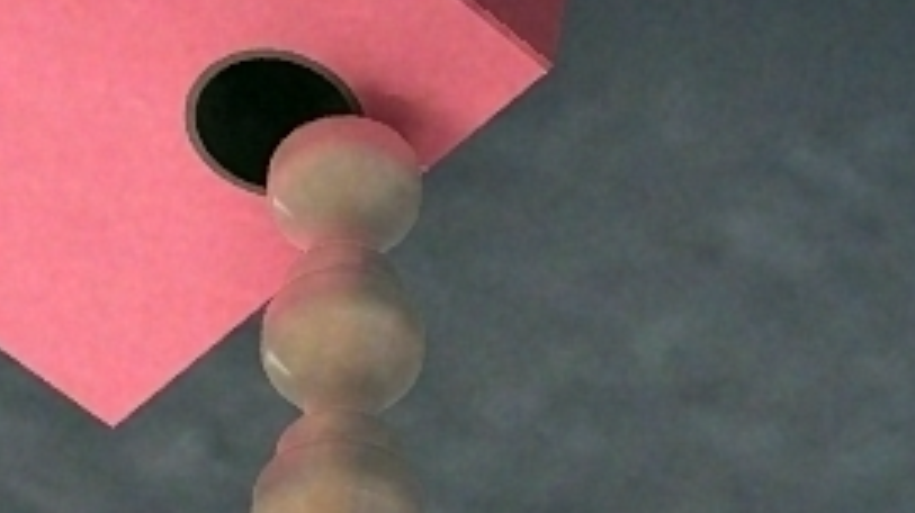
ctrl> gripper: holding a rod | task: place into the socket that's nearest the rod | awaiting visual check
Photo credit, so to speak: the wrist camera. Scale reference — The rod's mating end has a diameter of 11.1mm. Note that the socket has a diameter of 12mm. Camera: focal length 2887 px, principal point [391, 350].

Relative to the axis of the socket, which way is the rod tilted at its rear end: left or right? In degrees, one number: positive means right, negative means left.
8
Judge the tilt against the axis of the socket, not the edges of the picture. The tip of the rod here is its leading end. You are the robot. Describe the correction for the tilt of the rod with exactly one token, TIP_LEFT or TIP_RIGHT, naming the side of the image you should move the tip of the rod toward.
TIP_RIGHT
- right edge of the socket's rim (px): [355, 147]
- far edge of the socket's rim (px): [259, 186]
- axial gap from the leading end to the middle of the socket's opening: 3.6 mm
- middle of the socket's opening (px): [275, 125]
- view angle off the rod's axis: 40 deg
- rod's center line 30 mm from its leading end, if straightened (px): [270, 456]
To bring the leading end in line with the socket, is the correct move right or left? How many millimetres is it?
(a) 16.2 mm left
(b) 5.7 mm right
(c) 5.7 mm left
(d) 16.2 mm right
c
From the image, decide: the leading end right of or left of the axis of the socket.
right
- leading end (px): [344, 168]
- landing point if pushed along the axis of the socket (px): [352, 137]
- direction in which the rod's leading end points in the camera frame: [0.00, -0.69, 0.72]
